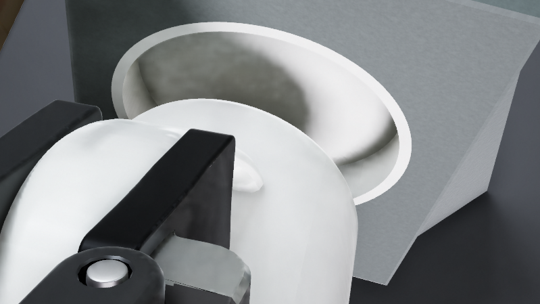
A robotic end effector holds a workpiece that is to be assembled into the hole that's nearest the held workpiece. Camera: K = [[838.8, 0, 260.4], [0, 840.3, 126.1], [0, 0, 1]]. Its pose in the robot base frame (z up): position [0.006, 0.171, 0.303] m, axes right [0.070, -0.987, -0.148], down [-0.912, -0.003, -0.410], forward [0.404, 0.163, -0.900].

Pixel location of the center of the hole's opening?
(258, 129)
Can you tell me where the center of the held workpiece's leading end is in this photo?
(228, 204)
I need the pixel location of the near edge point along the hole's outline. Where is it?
(284, 40)
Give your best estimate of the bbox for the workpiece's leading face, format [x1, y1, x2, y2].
[107, 96, 357, 295]
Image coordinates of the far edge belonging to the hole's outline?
(238, 197)
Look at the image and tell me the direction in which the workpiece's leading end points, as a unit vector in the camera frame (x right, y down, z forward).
[0.24, -0.58, 0.78]
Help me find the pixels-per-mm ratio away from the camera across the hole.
2.2
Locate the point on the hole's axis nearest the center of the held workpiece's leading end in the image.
(244, 176)
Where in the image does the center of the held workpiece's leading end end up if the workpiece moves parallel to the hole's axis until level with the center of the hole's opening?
(242, 159)
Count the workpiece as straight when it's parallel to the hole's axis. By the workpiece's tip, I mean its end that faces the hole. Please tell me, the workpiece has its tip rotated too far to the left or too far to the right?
Too far to the right.
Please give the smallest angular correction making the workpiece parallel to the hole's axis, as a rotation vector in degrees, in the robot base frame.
[-2, -17, 0]
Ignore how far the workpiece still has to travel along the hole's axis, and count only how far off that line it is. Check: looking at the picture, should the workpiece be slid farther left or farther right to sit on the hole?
Farther right
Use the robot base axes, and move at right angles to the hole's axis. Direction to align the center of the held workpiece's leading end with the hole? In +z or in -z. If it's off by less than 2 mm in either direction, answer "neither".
+z
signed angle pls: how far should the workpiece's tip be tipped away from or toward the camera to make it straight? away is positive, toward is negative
-16.9°
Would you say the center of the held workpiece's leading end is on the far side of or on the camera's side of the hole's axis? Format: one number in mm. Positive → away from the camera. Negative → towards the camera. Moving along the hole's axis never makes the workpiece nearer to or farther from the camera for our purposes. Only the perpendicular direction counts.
15.9
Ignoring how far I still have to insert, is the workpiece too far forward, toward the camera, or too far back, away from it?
It's too far back.
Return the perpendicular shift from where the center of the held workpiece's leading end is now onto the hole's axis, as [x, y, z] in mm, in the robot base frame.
[2.5, -6.5, 14.4]
